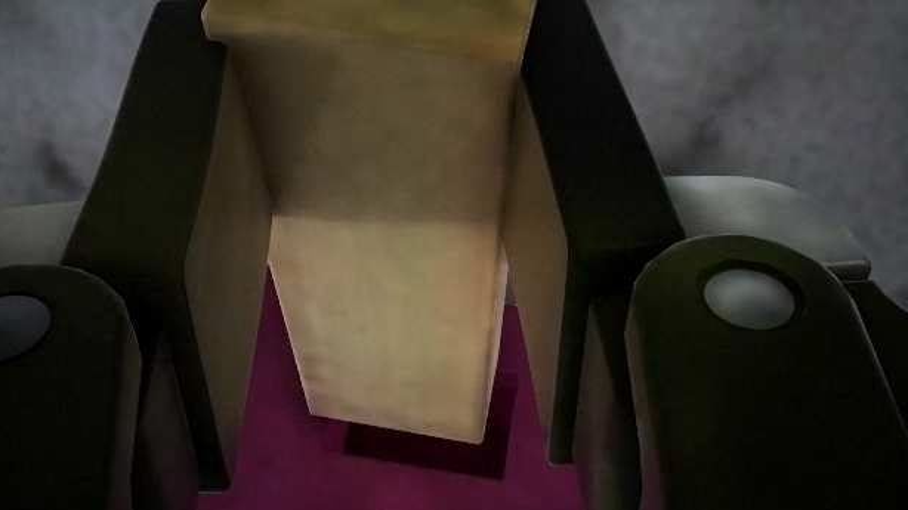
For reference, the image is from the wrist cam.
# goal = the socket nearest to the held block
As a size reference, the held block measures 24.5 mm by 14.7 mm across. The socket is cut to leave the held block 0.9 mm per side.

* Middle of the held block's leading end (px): (406, 383)
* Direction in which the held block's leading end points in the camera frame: [-0.03, 0.54, 0.84]
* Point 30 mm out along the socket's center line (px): (422, 306)
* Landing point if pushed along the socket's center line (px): (406, 392)
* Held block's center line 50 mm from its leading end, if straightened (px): (398, 164)

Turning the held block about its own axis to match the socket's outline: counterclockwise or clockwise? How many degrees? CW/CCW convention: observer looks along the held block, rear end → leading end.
Counterclockwise, 1°

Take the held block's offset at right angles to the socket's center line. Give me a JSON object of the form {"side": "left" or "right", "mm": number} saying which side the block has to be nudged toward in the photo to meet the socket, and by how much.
{"side": "right", "mm": 2}

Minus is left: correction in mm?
2 mm

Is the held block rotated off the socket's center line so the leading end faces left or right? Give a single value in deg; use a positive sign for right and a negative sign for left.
1

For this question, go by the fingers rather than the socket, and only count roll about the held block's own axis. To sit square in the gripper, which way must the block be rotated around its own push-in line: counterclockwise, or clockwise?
It must be rotated counterclockwise, by 15 degrees.

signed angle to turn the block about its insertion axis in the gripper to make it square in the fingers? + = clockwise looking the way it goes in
-15°

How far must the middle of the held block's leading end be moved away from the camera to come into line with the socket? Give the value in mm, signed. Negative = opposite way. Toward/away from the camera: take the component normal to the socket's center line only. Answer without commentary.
-3

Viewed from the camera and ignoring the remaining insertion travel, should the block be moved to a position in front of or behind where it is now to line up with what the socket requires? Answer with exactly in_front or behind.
in_front

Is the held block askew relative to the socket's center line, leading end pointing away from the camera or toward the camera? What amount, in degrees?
0°
